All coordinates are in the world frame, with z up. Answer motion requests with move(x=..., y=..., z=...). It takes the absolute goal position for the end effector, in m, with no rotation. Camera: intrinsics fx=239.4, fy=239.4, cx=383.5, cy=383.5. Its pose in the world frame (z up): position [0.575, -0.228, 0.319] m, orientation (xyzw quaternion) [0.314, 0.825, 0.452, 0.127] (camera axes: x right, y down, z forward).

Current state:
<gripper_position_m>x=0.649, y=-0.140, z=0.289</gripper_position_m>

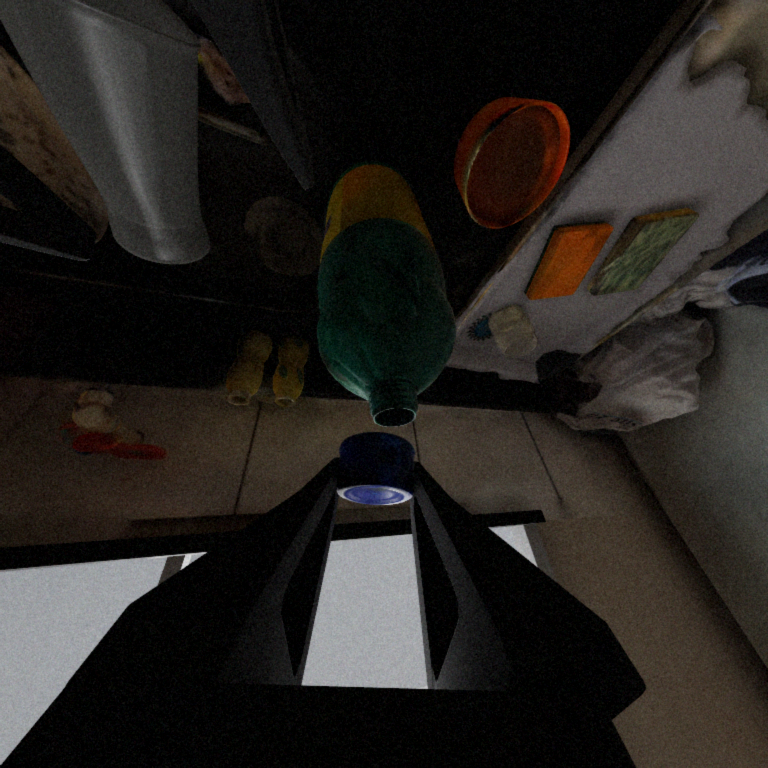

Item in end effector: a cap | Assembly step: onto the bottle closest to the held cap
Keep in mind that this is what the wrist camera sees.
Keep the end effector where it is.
move(x=0.649, y=-0.140, z=0.289)
